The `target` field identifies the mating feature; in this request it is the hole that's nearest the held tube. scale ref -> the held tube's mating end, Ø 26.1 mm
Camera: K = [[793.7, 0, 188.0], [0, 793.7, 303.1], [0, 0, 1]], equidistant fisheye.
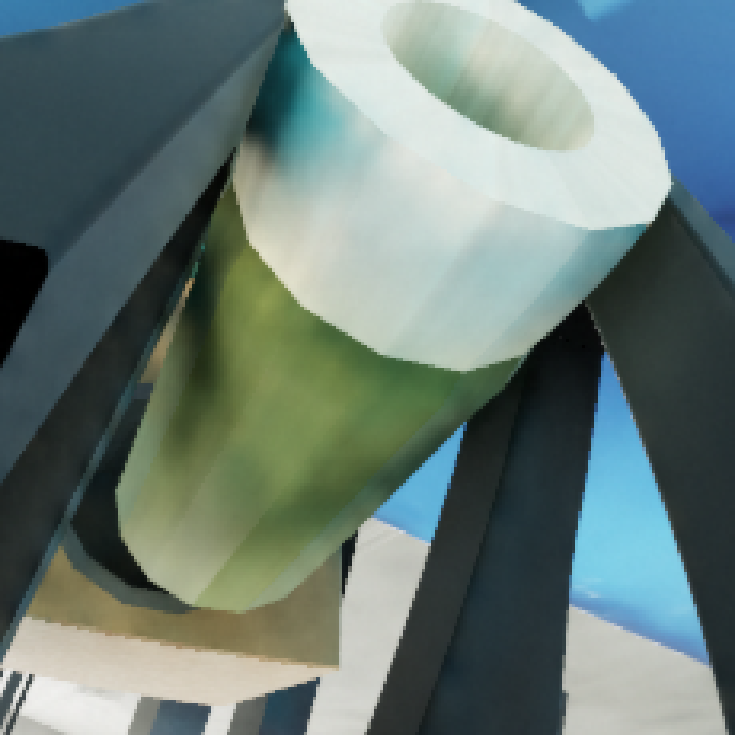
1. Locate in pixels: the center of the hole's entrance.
(164, 492)

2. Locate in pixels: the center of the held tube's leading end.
(222, 510)

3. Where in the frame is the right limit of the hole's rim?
(260, 505)

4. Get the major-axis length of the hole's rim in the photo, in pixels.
209 px

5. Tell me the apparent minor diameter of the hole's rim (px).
181 px

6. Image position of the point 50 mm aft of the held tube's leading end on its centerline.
(401, 222)

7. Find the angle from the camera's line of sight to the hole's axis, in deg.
29°

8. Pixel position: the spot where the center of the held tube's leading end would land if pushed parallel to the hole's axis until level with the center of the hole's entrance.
(197, 531)

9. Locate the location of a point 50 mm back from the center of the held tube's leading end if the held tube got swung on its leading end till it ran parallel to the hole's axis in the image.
(483, 269)

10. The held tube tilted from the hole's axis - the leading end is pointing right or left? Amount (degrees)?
right, 7°

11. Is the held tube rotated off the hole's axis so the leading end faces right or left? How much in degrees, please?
right, 7°

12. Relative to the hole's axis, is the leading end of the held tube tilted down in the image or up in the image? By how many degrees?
down, 3°

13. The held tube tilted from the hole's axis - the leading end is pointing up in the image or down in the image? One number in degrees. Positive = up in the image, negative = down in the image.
-3

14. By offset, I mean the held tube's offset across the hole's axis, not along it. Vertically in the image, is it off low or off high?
Low

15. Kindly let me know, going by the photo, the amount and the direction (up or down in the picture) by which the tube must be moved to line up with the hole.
Up, 4.8 mm
